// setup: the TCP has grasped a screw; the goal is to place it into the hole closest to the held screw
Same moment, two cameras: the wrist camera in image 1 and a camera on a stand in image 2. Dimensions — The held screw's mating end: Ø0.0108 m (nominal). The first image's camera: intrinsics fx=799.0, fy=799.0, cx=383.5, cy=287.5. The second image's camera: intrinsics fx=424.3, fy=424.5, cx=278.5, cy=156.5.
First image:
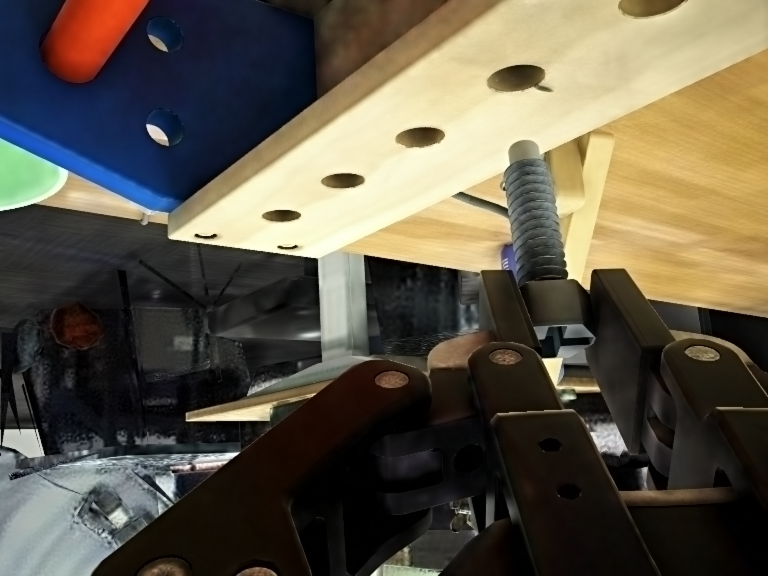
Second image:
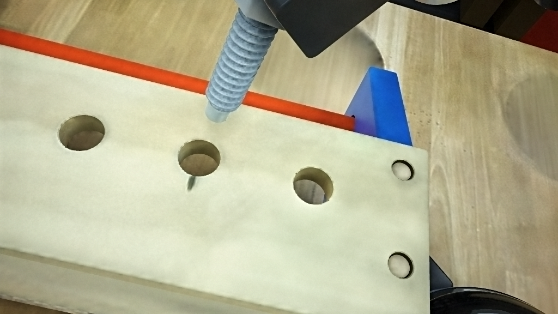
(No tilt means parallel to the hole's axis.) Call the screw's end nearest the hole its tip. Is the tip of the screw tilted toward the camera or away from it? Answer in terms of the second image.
toward
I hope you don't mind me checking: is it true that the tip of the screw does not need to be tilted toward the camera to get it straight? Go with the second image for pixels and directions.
Yes
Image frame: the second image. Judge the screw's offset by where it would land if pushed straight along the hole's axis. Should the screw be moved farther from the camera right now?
No
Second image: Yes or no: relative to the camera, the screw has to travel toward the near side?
Yes
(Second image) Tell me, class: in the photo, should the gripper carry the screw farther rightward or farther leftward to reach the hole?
It should carry it farther leftward.
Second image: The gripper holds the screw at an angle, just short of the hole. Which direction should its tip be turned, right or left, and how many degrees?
Right, 14 degrees
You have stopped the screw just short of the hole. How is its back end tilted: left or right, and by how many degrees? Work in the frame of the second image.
Right, 14°
